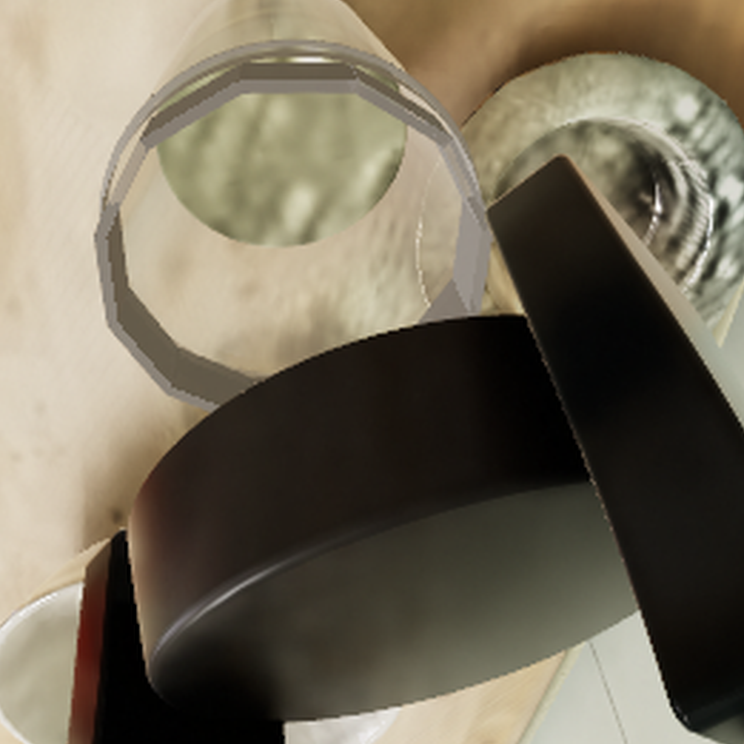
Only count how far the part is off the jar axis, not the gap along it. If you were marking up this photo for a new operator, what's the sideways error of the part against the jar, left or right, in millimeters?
Right, 6.4 mm

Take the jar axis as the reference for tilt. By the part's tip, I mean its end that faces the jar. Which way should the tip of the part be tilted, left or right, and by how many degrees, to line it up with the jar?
Right, 4.2 degrees

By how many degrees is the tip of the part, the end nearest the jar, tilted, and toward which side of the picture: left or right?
4.2° to the left

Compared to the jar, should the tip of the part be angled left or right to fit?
Right.

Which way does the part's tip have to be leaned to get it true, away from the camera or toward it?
Away

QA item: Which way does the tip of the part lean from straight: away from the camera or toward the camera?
The tip leans 17.6° toward the camera.

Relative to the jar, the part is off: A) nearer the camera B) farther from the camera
B

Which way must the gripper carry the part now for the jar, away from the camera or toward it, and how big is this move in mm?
Toward the camera, 11.9 mm.
